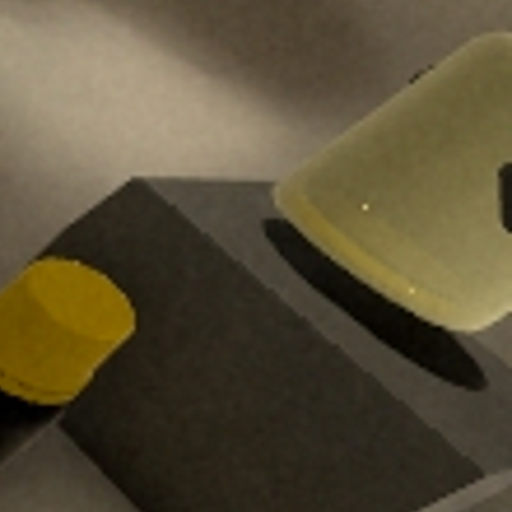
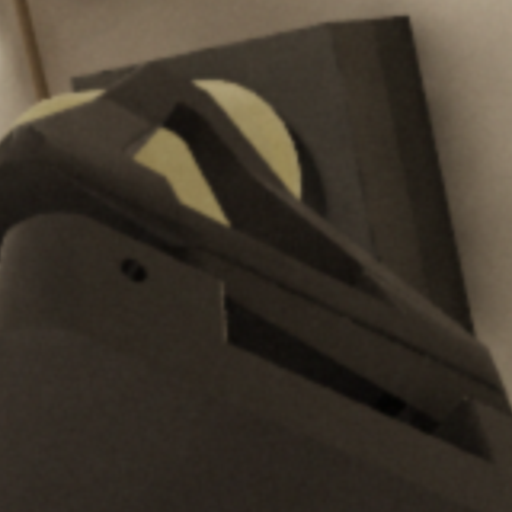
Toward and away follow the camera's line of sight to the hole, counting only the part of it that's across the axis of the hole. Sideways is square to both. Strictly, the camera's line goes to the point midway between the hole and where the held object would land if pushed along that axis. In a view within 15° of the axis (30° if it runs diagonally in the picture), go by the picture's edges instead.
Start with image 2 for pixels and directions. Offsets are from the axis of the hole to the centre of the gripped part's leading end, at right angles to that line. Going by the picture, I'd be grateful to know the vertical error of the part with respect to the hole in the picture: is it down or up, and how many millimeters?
Up, 6.4 mm
